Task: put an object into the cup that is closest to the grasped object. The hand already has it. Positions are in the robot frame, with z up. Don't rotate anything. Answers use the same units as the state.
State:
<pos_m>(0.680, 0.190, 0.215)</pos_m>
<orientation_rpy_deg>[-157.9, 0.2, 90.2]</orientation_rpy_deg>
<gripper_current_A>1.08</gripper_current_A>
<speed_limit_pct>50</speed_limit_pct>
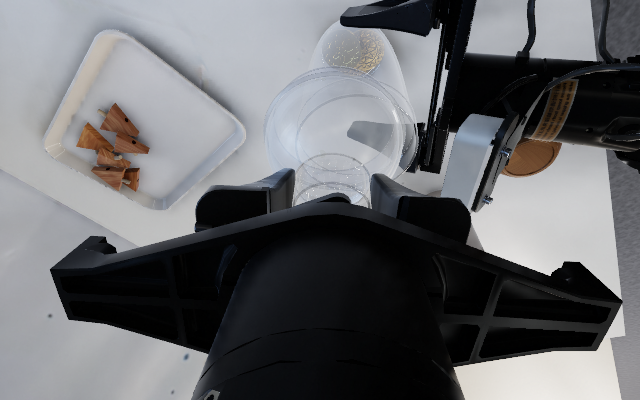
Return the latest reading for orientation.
[-157.9, 0.2, 90.2]
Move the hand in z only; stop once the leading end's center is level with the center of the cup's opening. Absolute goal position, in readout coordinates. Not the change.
(0.680, 0.190, 0.213)
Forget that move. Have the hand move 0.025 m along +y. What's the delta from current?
(0.000, 0.025, 0.000)
